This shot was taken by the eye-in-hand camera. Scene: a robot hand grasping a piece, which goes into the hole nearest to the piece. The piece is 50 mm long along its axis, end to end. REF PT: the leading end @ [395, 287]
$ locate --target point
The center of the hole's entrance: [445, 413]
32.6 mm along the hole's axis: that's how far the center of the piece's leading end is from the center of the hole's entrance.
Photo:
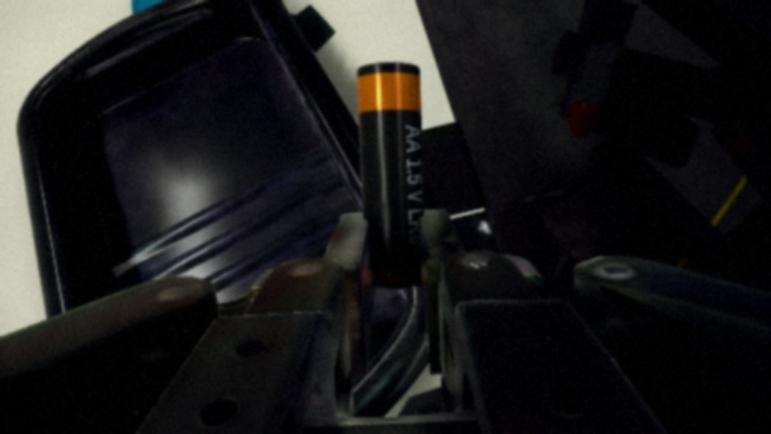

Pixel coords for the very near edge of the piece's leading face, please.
[398, 295]

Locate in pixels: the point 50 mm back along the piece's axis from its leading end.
[391, 70]

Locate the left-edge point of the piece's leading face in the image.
[367, 288]

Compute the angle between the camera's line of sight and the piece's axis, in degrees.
76°

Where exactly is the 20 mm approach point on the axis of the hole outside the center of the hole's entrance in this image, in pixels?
[421, 337]

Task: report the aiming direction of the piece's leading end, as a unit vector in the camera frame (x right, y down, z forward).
[0.02, 1.00, 0.09]

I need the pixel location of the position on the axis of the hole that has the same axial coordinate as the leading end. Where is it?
[405, 287]

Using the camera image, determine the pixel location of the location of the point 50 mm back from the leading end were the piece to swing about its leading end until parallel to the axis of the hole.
[328, 79]

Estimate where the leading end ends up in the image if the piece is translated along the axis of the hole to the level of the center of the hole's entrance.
[435, 411]

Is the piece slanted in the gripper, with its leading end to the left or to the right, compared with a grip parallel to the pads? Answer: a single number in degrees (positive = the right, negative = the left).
-2

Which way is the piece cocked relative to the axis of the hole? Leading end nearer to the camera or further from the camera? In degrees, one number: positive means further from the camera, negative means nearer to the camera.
-2

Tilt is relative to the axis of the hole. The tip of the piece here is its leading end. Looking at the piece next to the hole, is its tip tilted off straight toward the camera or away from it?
Its tip is tilted off toward the camera.

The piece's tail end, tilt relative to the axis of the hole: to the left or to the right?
Right

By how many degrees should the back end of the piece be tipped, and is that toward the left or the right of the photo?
16°, toward the left.

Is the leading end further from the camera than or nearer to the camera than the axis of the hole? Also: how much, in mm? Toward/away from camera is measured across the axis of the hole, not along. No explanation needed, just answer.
Further, 2 mm

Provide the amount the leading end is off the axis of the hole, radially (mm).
3 mm
